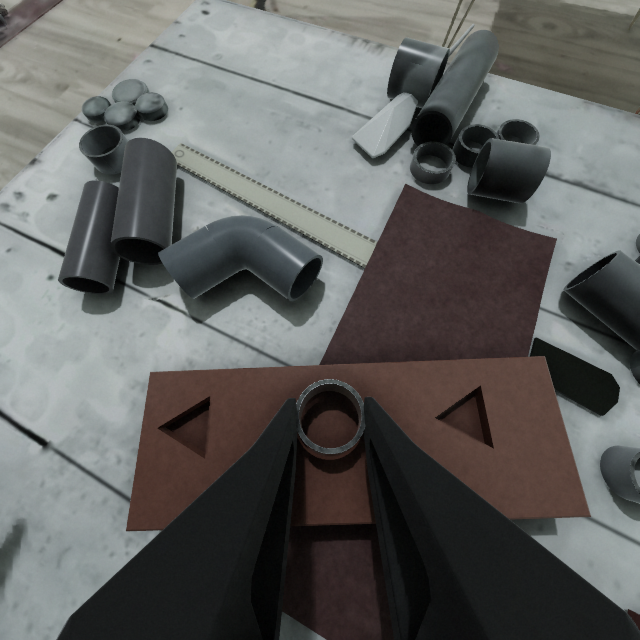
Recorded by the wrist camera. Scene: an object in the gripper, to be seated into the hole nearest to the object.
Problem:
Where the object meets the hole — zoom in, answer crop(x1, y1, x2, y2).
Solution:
crop(250, 370, 400, 520)
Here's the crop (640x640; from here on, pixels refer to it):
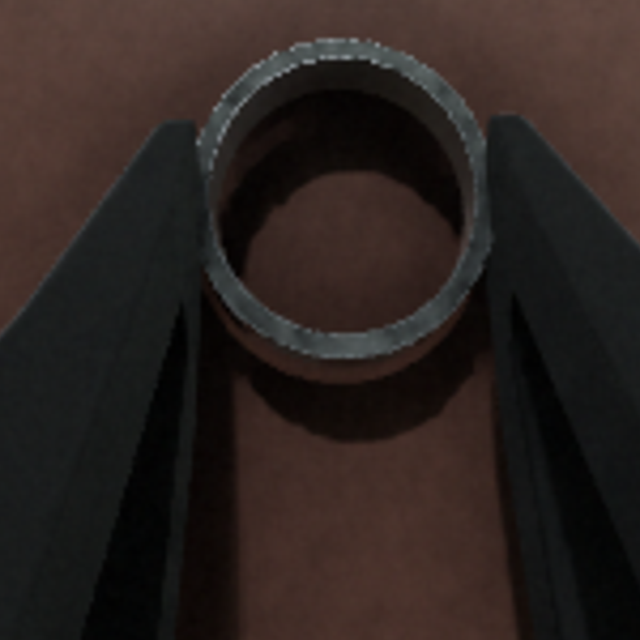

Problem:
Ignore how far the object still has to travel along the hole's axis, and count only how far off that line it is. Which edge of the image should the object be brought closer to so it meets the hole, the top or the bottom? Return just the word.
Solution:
bottom

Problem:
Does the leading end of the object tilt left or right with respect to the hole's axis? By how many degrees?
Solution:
0 degrees

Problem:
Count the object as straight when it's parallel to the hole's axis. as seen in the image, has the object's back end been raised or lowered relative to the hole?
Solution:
it's been raised.

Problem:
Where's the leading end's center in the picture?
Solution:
(340, 211)

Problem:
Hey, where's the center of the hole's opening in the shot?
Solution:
(337, 220)

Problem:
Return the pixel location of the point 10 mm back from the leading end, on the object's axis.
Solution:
(341, 190)

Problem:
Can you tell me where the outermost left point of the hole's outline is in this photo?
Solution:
(191, 220)

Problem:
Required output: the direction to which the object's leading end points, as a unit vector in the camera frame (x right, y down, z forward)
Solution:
[0.02, 0.49, 0.87]

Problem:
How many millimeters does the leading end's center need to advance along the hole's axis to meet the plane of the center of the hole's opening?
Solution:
Hard to tell when looking along the axis: about 0 to 11 mm. A look from the side would settle it.

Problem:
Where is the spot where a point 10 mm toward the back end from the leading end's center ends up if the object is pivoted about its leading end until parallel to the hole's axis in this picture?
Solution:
(341, 213)

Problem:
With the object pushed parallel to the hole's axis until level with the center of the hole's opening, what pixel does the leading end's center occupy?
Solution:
(340, 210)
